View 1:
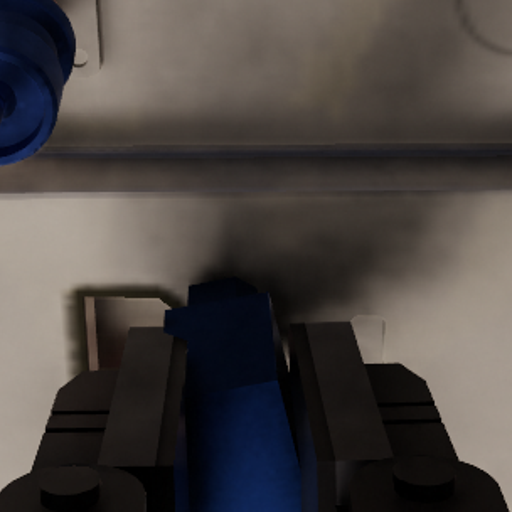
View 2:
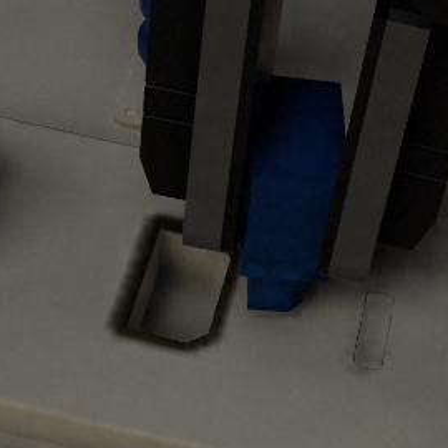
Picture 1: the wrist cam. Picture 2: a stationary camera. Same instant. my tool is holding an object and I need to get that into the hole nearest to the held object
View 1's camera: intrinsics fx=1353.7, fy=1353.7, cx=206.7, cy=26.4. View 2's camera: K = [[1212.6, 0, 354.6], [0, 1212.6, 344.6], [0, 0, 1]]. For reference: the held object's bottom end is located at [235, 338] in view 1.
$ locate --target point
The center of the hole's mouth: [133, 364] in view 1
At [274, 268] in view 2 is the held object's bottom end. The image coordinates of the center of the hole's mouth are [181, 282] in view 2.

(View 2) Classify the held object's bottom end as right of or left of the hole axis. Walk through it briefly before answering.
Leading end at [274, 268], hole at [181, 282]
Gap along the axis ≈ 1.5 mm
Pushed straight in, it lands at [273, 275]
Its miss has a component of 90.7 px right
Scale that way ≈ 6.98 px/mm
Offset = 90.7 / 6.98 = 13.0 mm
So: right
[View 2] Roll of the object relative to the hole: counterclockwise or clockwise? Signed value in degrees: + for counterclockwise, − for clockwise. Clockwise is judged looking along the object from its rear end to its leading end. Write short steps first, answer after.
Across its leading end, its midline runs from [246, 266] to [301, 271]
Matched to the hole, that would run from [247, 262] to [301, 275]
So it's rolled about 12° counterclockwise
So: +12
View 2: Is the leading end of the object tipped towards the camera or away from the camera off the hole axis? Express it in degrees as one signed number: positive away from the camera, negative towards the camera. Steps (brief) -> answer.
If it were straight, the object would be seen about 40° from end-on
It's seen about 45° from end-on
Its rear end leans 45 - 40 = 5° away from the camera, so its leading end points towards the camera
So: -5
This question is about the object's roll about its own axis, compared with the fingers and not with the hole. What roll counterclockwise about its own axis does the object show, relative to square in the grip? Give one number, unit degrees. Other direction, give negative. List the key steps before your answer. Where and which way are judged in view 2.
Across its leading end, its midline runs from [246, 266] to [301, 271]
Square in the fingers, that would run from [247, 263] to [301, 274]
So it's rolled about 11° counterclockwise
So: +11
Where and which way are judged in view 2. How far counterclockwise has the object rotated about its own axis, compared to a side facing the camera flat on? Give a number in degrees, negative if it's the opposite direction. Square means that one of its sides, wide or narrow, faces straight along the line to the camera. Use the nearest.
+8
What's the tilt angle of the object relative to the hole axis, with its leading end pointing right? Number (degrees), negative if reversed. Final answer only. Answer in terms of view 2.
-1
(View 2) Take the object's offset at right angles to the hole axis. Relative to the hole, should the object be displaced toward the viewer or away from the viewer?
Toward the viewer
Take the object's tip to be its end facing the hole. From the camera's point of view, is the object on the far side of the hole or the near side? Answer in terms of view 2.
The far side
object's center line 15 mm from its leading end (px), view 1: [238, 413]
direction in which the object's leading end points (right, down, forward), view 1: [0.00, -0.33, 0.94]
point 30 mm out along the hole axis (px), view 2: [189, 130]
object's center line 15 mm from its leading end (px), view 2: [288, 191]
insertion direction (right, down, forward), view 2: [-0.15, 0.58, 0.80]
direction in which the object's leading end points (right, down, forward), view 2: [-0.17, 0.65, 0.74]
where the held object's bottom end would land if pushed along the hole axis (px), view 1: [235, 330]
